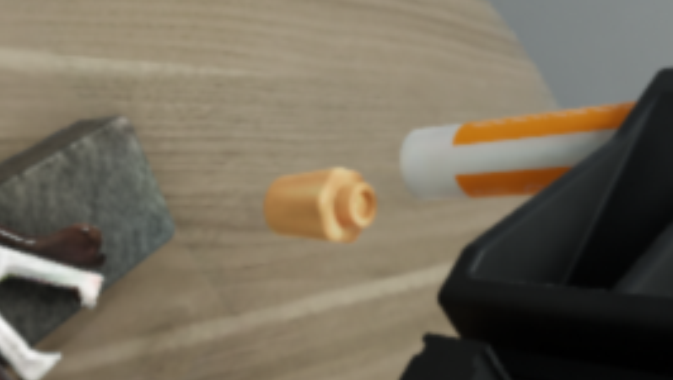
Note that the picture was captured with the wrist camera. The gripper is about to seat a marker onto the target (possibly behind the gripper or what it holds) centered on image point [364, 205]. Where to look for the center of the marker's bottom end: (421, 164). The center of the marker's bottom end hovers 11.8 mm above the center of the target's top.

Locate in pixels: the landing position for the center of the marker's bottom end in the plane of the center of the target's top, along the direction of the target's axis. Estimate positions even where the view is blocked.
(385, 166)
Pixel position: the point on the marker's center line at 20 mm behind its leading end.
(485, 158)
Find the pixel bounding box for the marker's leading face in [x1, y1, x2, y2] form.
[398, 129, 442, 200]
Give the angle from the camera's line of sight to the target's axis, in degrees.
49 degrees
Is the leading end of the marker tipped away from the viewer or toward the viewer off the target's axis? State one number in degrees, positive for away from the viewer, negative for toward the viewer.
3
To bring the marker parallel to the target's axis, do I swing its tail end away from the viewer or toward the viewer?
Away
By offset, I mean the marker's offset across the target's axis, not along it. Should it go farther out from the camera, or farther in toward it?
Farther in toward the camera, 8 mm.
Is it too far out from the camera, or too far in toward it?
Too far out from the camera, 8 mm.
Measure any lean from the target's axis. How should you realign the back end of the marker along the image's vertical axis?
Tilt it down
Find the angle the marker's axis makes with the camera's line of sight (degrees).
51 degrees
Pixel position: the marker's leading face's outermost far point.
(442, 164)
